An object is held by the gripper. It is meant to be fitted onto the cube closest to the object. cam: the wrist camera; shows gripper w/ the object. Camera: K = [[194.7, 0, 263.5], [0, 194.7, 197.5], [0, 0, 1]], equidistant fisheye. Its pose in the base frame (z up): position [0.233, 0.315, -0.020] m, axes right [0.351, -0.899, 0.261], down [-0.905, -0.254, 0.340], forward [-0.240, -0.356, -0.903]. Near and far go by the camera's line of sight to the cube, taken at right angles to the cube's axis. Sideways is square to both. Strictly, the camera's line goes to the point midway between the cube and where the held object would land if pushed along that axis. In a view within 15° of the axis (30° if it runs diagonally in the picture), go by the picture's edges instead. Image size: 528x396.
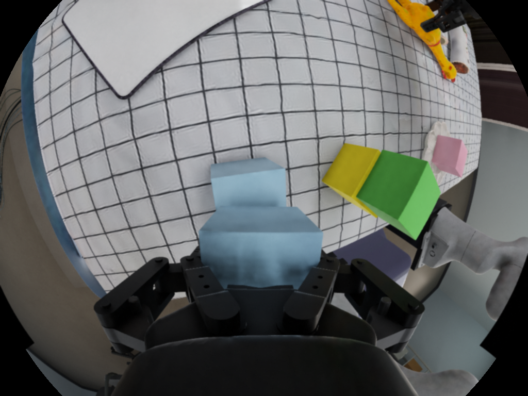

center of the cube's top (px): [252, 208]
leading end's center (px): [258, 243]
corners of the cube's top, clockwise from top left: [210, 178], [285, 168], [287, 232], [222, 245]
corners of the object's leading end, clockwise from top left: [219, 205], [297, 206], [292, 274], [222, 274]
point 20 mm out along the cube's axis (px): [257, 217]
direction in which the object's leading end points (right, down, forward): [-0.04, -0.16, 0.99]
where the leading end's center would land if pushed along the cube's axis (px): [252, 230]
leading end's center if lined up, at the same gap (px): [258, 218]
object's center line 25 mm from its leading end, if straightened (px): [265, 259]
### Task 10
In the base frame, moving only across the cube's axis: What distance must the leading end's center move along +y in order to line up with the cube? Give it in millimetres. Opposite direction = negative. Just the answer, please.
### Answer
+8.8
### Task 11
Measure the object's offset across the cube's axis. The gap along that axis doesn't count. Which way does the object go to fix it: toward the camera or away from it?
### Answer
Toward the camera, 23.5 mm.
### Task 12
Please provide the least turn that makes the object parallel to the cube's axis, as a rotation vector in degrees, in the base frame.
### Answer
[16, -6, 0]
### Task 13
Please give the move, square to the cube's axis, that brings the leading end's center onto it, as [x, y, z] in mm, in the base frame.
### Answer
[23.7, 8.8, 0.0]
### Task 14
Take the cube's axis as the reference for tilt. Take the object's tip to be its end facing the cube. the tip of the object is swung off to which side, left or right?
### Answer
right
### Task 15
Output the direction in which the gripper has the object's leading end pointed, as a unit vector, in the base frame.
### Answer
[-0.11, -0.27, -0.96]
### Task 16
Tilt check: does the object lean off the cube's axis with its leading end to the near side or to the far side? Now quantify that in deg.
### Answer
15.3 deg to the far side
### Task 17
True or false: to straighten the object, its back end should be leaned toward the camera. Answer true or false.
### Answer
false
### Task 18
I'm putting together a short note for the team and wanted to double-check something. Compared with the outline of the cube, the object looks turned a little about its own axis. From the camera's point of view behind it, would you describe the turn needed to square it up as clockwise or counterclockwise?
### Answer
Counterclockwise
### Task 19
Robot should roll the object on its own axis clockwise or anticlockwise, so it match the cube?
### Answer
anticlockwise
